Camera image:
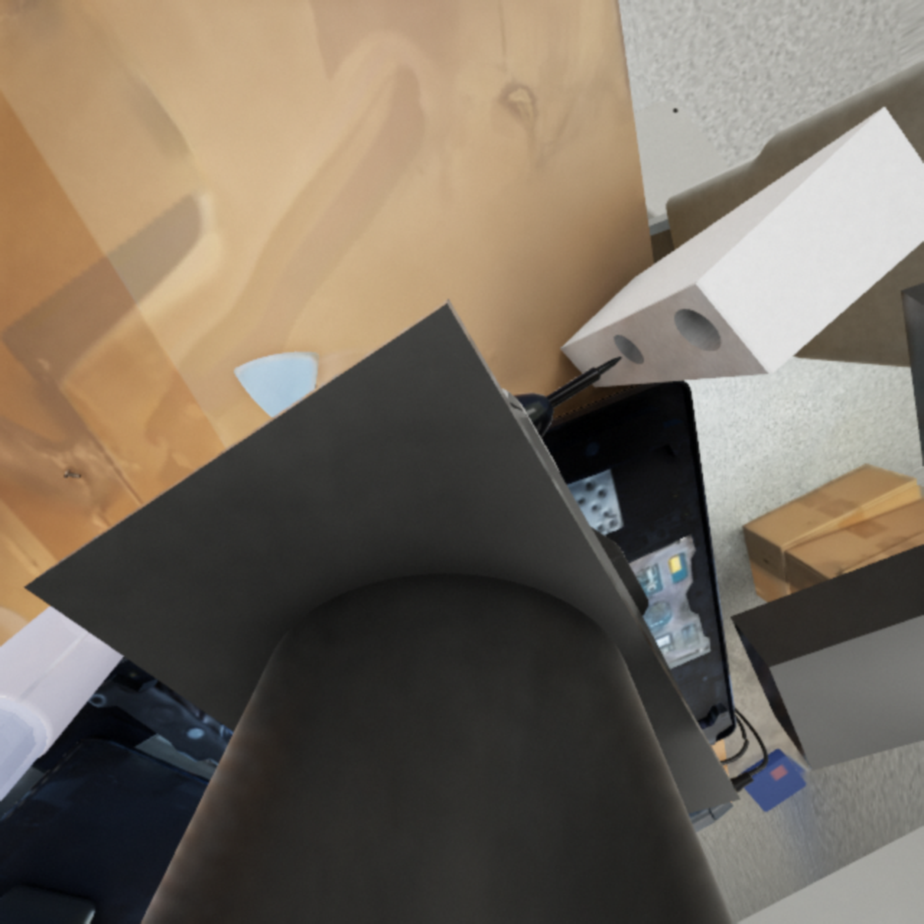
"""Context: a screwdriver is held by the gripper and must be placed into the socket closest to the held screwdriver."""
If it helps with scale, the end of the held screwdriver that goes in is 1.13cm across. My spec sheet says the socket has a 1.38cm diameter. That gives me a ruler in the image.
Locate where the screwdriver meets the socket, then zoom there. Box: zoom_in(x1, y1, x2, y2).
zoom_in(480, 290, 670, 480)
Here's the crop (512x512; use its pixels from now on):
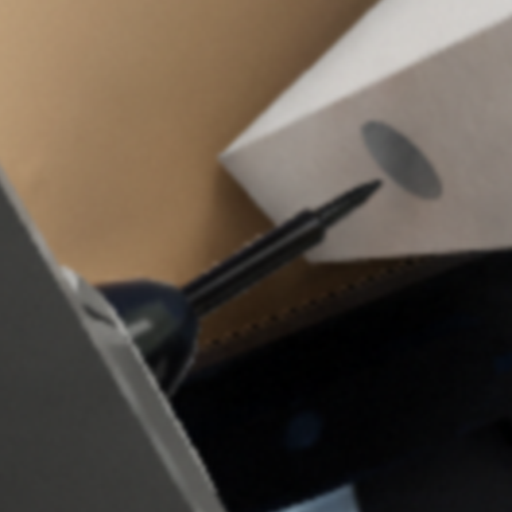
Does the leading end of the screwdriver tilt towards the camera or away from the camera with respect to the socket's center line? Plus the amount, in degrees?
away, 1 degree
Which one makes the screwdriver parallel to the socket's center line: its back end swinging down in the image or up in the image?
down
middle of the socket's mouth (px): (401, 161)
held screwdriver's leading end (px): (380, 181)
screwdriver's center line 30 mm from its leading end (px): (180, 309)
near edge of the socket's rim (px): (416, 146)
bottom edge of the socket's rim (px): (438, 199)
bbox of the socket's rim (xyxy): [361, 120, 442, 200]
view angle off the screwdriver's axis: 70 degrees
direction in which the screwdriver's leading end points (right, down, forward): [0.84, -0.53, -0.10]
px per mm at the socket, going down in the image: 7.7
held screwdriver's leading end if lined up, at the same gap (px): (375, 185)
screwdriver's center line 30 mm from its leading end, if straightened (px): (207, 344)
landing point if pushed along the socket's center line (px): (406, 157)
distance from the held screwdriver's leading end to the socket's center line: 2.4 mm
